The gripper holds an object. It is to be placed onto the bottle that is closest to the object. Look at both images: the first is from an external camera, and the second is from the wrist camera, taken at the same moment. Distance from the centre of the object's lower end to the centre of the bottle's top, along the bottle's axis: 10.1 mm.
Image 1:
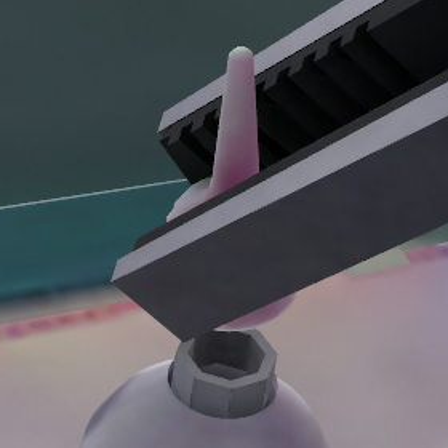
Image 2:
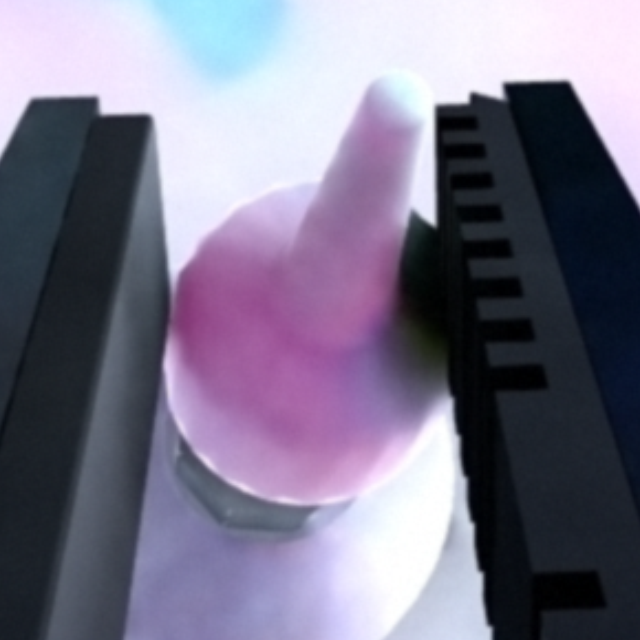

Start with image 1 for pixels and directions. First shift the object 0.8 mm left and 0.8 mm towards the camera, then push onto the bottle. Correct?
Not yet. That move goes the wrong way. Tilt the object's top 5.3° right, pivoting on its bottom. Shift the object 0.8 mm right and 0.8 mm towards the camera. Then push it straight on.
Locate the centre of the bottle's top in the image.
[226, 353]
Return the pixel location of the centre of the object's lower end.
[230, 288]
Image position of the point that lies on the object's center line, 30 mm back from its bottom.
[237, 89]
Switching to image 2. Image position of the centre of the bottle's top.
[273, 424]
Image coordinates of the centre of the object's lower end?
[303, 374]
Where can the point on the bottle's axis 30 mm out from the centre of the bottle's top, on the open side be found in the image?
[338, 292]
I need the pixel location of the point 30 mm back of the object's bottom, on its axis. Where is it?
[371, 146]
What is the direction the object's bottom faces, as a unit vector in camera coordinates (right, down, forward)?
[-0.15, 0.28, 0.95]
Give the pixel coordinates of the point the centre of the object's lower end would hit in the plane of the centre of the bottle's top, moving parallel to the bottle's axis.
[284, 411]
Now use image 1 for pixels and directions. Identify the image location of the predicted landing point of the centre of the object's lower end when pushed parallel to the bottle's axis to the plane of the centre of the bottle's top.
[220, 348]
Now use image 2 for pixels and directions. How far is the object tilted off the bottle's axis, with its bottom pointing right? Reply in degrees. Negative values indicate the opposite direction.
+1.3
